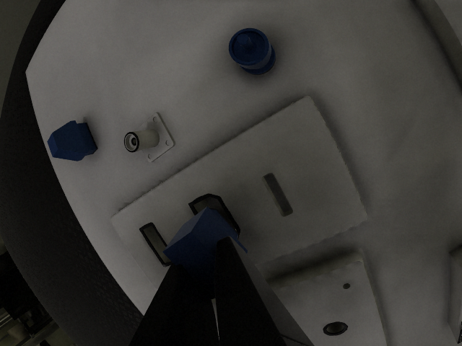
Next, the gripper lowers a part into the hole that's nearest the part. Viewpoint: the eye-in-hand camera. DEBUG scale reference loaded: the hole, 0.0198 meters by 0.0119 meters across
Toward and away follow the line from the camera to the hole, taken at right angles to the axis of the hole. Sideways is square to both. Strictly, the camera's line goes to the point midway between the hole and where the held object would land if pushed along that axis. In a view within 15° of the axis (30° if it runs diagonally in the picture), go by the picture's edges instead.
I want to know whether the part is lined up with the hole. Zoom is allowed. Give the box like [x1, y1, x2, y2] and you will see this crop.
[180, 150, 320, 290]
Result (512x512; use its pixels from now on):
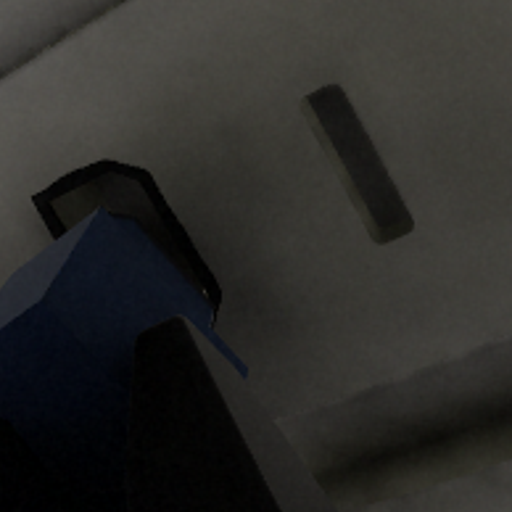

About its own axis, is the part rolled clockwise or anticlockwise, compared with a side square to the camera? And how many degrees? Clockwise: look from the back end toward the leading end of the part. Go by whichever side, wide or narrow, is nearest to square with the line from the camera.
clockwise, 29 deg

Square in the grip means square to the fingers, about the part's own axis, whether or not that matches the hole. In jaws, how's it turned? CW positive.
-9°

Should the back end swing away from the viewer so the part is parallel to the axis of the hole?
yes

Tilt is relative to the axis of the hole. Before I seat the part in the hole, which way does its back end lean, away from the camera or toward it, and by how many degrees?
Toward the camera, by 6 degrees.

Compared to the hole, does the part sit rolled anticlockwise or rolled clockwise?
anticlockwise

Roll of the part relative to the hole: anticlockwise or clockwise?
anticlockwise

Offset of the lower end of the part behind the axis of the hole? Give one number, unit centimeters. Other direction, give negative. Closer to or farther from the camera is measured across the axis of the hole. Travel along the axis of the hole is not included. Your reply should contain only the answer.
-0.2

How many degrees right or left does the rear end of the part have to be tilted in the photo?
7° left.

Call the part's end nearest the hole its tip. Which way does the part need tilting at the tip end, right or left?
Right

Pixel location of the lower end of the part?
[146, 281]

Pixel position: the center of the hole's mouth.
[131, 259]

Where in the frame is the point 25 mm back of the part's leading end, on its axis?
[87, 424]

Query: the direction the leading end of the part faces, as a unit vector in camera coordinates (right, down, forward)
[0.14, -0.23, 0.96]

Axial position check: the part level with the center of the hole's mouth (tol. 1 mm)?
no

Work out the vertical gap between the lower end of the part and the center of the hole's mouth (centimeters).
0.5 cm

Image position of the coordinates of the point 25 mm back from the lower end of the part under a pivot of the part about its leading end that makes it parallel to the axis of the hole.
[38, 419]

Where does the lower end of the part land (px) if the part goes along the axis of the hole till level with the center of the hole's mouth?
[162, 260]

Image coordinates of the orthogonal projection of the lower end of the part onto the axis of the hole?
[114, 279]
